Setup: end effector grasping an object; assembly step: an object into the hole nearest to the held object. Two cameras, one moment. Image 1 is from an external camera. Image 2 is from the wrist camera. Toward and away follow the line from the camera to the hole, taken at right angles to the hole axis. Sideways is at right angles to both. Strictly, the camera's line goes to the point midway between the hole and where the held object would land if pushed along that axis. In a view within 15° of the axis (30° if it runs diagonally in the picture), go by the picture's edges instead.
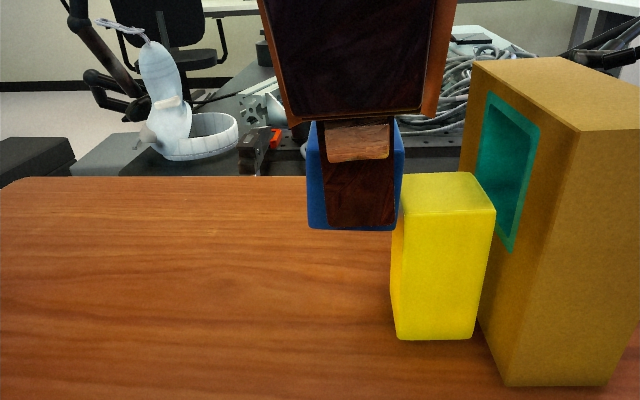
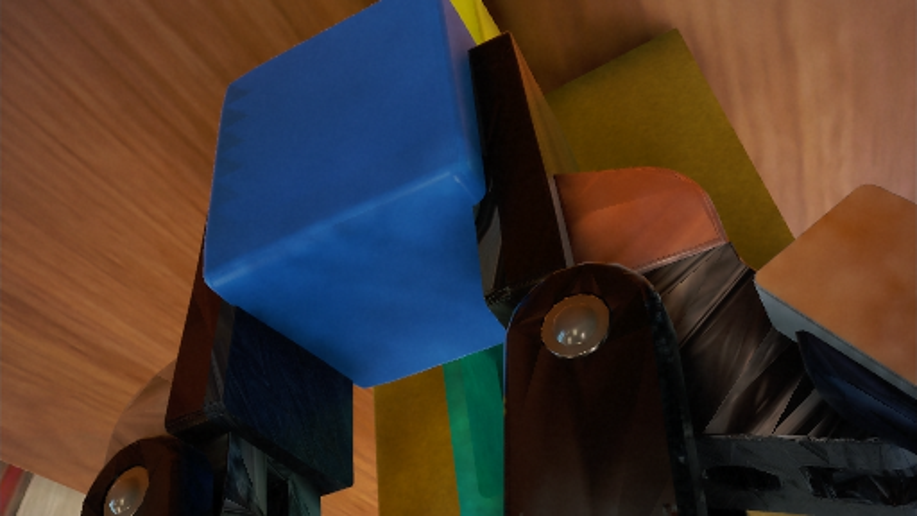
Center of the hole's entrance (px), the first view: (498, 167)
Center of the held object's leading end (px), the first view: (396, 172)
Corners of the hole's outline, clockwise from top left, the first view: (489, 102), (532, 137), (508, 239), (475, 188)
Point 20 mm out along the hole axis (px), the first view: (440, 170)
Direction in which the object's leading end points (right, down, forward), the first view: [1.00, 0.03, -0.05]
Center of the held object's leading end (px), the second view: (451, 260)
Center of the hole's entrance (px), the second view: (556, 368)
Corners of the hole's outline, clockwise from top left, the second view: (454, 320), (624, 247), (689, 430), (480, 501)
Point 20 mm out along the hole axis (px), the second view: (503, 312)
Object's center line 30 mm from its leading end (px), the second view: (319, 120)
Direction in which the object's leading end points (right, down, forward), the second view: [0.45, 0.49, 0.74]
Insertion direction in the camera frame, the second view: [0.49, 0.52, 0.70]
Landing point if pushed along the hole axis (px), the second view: (553, 368)
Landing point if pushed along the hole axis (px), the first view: (499, 168)

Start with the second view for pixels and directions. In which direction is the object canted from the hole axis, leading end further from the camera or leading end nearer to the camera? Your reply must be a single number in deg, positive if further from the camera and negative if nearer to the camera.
4

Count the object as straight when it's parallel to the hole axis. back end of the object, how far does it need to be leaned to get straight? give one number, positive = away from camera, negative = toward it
+4°

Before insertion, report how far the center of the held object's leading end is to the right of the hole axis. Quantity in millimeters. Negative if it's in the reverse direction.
0

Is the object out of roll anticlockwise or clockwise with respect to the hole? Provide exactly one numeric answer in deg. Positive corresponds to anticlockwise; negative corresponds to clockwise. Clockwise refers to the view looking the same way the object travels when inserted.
-2

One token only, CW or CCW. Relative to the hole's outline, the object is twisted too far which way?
CW
